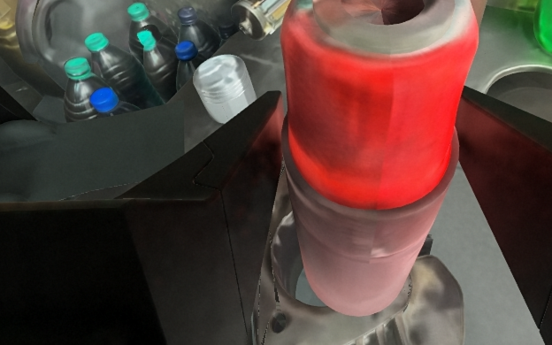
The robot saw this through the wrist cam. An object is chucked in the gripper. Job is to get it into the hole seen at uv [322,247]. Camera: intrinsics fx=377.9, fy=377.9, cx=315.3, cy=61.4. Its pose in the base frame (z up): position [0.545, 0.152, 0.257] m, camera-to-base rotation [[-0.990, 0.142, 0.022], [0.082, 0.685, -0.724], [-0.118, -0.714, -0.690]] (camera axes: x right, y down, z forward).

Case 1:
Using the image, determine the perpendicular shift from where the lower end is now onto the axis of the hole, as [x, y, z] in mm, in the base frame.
[14.2, -6.9, 0.0]
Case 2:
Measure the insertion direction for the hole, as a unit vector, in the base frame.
[0.00, 0.00, -1.00]
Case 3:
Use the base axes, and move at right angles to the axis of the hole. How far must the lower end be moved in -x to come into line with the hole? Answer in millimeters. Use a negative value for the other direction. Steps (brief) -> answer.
Move right ≈ -13.6 mm, along [-1.00, -0.09, 0.00]
Move away from the camera ≈ 8.1 mm, along [0.09, -1.00, 0.00]
x: -13.6 × -1.0 + 8.1 × 0.09 = 14.3 mm
Answer: -14.3
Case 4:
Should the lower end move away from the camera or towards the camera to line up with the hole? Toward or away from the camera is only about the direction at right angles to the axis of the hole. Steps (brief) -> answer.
Lower end at (354, 255), hole at (322, 247)
Gap along the axis ≈ 4.2 mm
Pushed straight in, it lands at (355, 258)
Its miss has a component of 18.6 px towards the camera
Scale that way ≈ 2.29 px/mm
Offset = 18.6 / 2.29 = 8.1 mm
Answer: away
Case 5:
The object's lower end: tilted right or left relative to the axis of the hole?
left
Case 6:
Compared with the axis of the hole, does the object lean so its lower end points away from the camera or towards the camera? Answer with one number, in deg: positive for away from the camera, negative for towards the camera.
2
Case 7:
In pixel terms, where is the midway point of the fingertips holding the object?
(355, 105)
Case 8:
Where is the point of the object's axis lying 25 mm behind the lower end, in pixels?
(357, 233)
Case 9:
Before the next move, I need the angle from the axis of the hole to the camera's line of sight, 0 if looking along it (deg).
21
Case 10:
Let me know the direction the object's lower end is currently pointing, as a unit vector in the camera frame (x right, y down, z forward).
[0.03, 0.71, 0.71]
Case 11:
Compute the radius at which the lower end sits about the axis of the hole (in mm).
15.8
